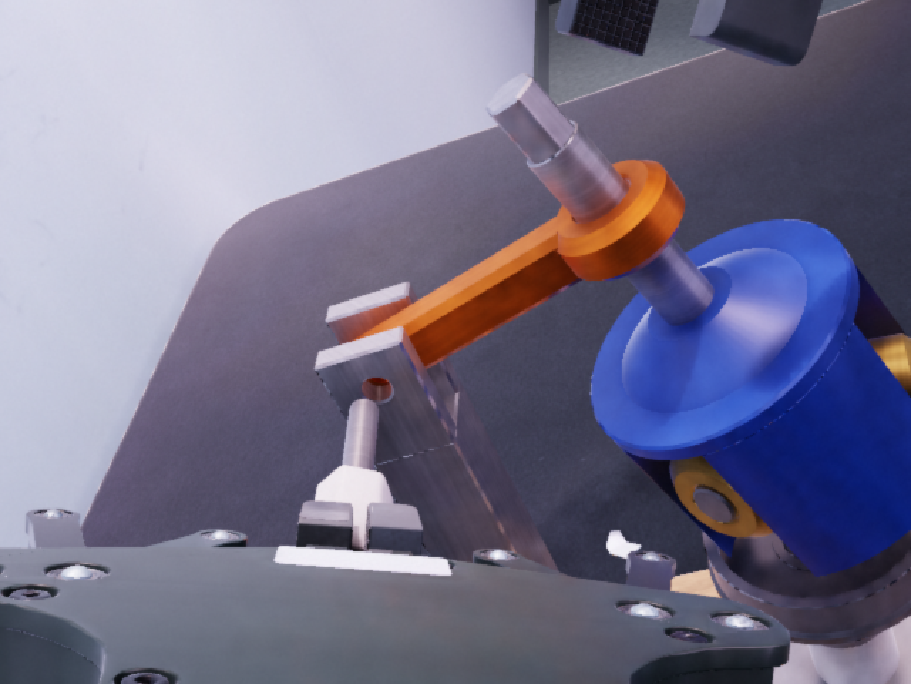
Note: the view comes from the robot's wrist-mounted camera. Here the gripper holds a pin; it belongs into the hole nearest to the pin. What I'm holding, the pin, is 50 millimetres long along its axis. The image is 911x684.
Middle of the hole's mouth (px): (376, 390)
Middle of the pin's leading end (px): (364, 408)
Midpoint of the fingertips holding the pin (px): (354, 552)
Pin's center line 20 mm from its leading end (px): (358, 466)
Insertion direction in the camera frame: [0.05, -0.61, 0.79]
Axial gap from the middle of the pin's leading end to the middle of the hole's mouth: 6.4 mm
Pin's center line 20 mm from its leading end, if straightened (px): (352, 477)
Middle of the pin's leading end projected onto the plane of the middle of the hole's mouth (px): (367, 388)
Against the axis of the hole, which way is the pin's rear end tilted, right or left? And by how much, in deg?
2° right
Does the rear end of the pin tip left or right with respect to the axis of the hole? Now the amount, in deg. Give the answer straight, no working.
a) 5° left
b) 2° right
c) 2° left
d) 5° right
b
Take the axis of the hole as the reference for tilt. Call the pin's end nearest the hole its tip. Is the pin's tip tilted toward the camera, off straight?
No.
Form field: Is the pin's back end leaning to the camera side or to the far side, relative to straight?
The back end leans 8° to the camera side.
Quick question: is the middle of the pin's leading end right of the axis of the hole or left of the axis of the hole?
Left
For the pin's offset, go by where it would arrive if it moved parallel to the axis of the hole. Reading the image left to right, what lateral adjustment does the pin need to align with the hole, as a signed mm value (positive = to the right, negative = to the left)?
+1.9 mm
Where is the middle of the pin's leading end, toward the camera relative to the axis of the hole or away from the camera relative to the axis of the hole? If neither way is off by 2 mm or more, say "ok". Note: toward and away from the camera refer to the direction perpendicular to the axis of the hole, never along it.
ok
